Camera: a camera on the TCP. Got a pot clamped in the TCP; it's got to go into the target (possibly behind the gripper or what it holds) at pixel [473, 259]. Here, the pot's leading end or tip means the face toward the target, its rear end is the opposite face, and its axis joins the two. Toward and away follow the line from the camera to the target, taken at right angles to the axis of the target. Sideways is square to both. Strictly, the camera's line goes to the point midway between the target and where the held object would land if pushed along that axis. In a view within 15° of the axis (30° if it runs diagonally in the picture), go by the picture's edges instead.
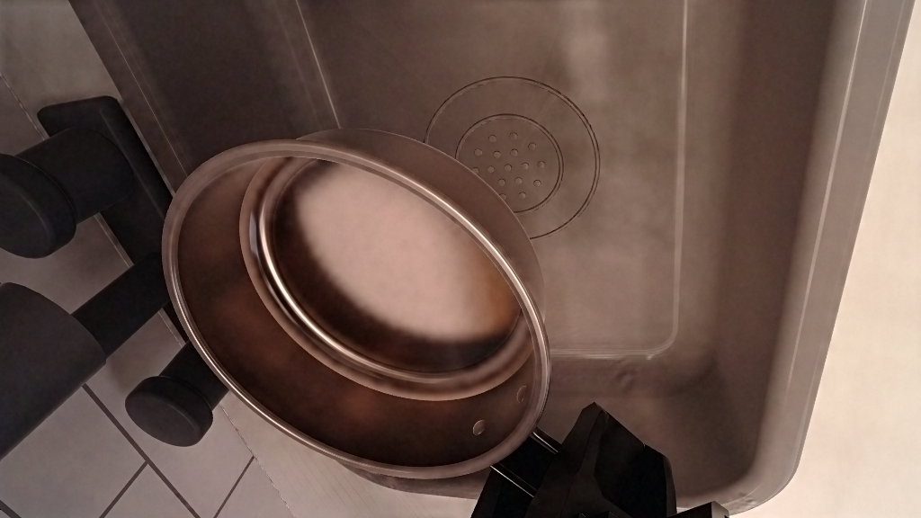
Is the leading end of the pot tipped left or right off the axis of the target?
right
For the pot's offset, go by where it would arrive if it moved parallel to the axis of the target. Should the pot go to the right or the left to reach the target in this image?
The right
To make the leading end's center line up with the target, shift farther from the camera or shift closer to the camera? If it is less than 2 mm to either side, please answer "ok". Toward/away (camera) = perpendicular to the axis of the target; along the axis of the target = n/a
closer
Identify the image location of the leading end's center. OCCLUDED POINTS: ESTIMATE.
[392, 273]
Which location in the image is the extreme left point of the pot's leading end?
[261, 206]
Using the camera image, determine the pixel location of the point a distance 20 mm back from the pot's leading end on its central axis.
[361, 319]
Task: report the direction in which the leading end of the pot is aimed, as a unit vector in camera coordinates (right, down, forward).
[0.28, -0.55, 0.79]
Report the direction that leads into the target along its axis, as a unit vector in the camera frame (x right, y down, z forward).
[0.23, -0.56, 0.79]
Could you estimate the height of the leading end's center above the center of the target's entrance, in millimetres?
7.6
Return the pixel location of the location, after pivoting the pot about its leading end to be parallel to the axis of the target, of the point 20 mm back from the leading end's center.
[365, 320]
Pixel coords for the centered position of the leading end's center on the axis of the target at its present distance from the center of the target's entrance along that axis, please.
[468, 275]
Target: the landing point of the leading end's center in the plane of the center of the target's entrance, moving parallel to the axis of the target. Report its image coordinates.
[401, 258]
